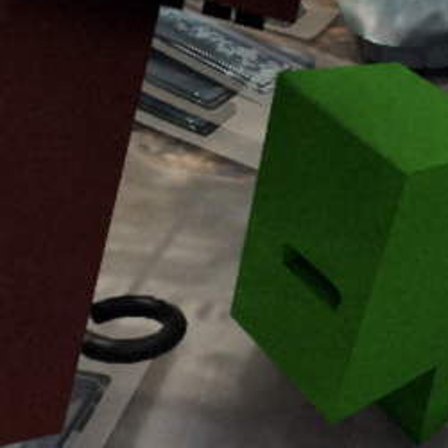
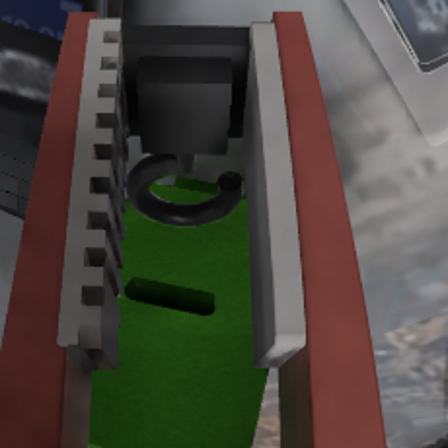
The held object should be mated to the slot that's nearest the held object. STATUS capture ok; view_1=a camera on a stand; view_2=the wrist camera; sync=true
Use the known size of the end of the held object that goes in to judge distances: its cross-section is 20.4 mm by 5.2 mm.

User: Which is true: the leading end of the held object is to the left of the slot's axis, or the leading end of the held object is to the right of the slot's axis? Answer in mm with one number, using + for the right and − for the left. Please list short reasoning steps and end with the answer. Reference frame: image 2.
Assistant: Leading end at [183, 222], slot at [170, 296]
Gap along the axis ≈ 29.1 mm
Pushed straight in, it lands at [185, 296]
Its miss has a component of 14.6 px to the right
Scale that way ≈ 4.56 px/mm
Offset = 14.6 / 4.56 = 3.2 mm
Answer: 3.2
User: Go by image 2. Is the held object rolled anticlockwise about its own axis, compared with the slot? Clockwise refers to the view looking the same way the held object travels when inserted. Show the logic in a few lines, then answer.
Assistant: Across its leading end, its midline runs from [156, 221] to [211, 223]
Matched to the slot, that would run from [157, 216] to [210, 228]
So it's rolled about 13° anticlockwise
Answer: yes
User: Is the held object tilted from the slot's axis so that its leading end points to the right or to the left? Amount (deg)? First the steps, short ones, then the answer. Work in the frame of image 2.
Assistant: Leading end at [183, 222]
30 mm back along its center line: [184, 109]
If it were straight, that would be at [180, 104]
The difference has a component of 3.7 px to the right
At about 6.88 px/mm, that's 3.7 / 6.88 = 0.5 mm
Its rear end leans asin(0.5 / 30) = 1° that way, so its leading end points to the left
Answer: left, 1°
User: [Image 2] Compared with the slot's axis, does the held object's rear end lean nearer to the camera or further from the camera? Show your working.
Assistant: If it were straight, the held object would be seen about 35° from end-on
It's seen about 33° from end-on
Its rear end leans 35 - 33 = 2° nearer to the camera, so its leading end points further from the camera
Answer: nearer
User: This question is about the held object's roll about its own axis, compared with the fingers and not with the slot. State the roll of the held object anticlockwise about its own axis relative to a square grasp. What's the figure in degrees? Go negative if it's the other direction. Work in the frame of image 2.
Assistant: -2
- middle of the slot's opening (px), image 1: [310, 276]
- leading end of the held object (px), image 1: [180, 312]
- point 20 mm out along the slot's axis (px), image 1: [231, 303]
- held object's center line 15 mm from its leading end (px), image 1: [102, 335]
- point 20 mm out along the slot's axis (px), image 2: [167, 249]
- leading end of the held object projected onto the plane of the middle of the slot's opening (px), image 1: [301, 271]
